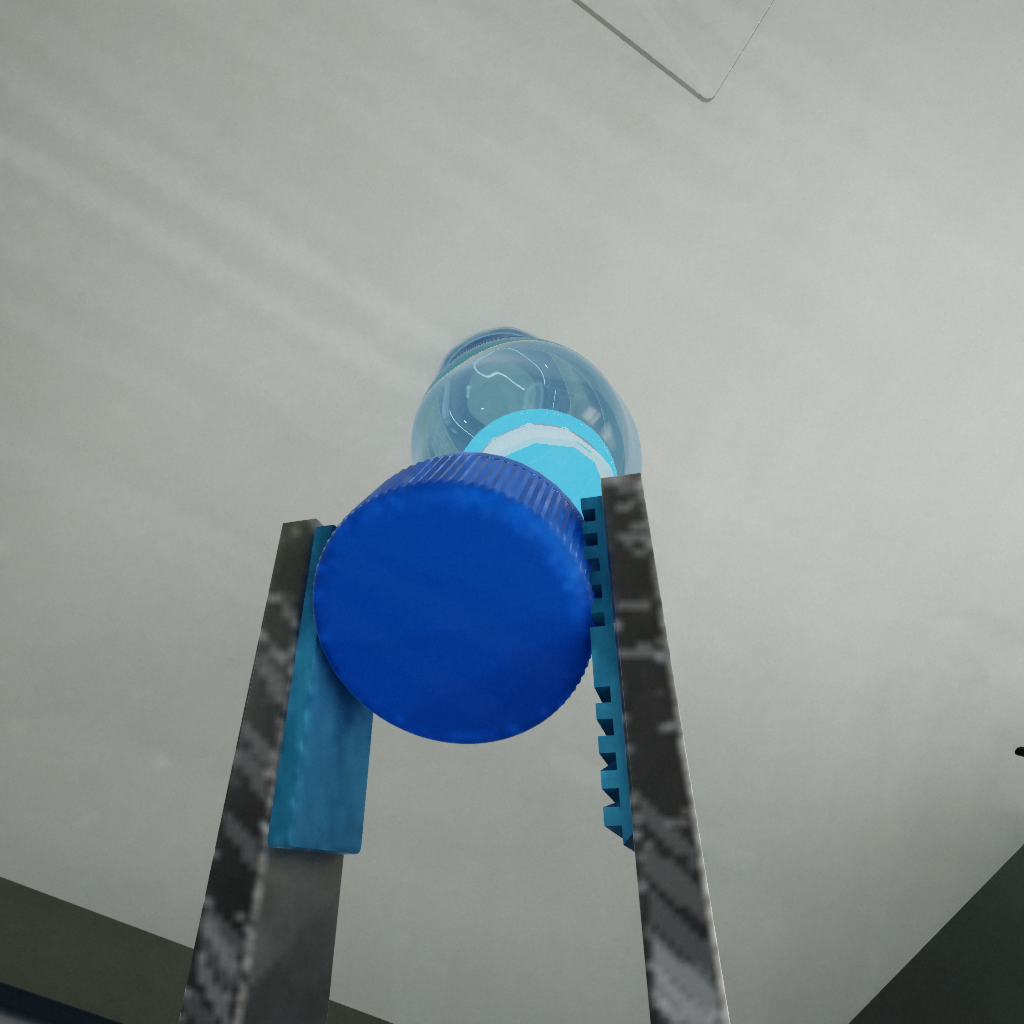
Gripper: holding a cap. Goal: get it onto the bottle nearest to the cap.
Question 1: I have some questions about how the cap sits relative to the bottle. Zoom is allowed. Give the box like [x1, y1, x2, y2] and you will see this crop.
[260, 240, 760, 740]
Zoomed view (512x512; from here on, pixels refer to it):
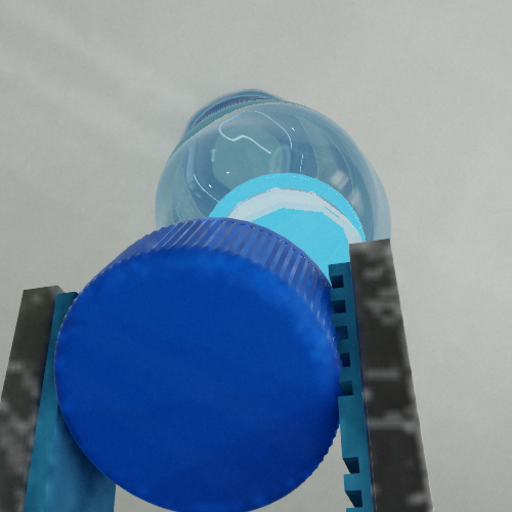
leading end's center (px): [222, 336]
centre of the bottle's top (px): [291, 282]
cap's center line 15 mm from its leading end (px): [200, 377]
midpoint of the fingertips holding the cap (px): [217, 303]
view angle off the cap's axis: 26°
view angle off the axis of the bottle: 19°
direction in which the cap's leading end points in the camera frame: [0.16, -0.31, 0.94]
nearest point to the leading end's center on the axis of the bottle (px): [315, 348]
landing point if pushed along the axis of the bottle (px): [220, 273]
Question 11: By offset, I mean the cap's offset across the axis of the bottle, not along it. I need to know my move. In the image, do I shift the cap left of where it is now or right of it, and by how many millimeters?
Right of it, 14.8 mm
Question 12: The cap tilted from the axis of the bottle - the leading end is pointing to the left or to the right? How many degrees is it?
13° right
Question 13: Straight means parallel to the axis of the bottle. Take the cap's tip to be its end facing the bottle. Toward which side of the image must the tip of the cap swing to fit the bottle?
Left
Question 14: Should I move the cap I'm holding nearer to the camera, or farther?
I should move it farther.
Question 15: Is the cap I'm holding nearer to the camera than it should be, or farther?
It's nearer than it should be.
